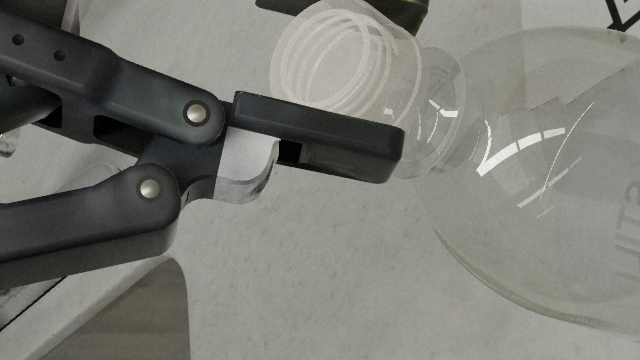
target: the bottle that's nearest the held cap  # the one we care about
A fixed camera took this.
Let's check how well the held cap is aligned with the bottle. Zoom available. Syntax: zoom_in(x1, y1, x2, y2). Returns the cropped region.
zoom_in(270, 0, 510, 240)
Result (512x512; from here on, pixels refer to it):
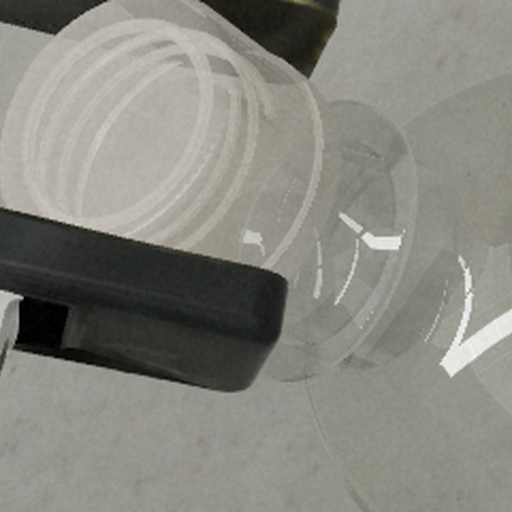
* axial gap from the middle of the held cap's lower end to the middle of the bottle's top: 11.1 mm
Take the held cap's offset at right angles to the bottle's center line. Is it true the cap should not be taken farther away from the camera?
Yes
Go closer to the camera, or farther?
Closer.
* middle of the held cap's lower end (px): [215, 193]
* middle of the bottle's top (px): [299, 234]
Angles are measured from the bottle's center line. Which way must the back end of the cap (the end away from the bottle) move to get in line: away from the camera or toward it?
Away from the camera
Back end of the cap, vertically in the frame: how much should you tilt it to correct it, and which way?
10°, down
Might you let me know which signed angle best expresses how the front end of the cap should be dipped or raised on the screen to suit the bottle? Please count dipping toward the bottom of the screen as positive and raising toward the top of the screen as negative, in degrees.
-10°
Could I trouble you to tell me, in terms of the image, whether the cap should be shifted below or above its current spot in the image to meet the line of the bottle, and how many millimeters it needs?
Below, 1.0 mm
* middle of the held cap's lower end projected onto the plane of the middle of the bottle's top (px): [295, 223]
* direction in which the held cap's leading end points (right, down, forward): [0.57, 0.34, 0.75]
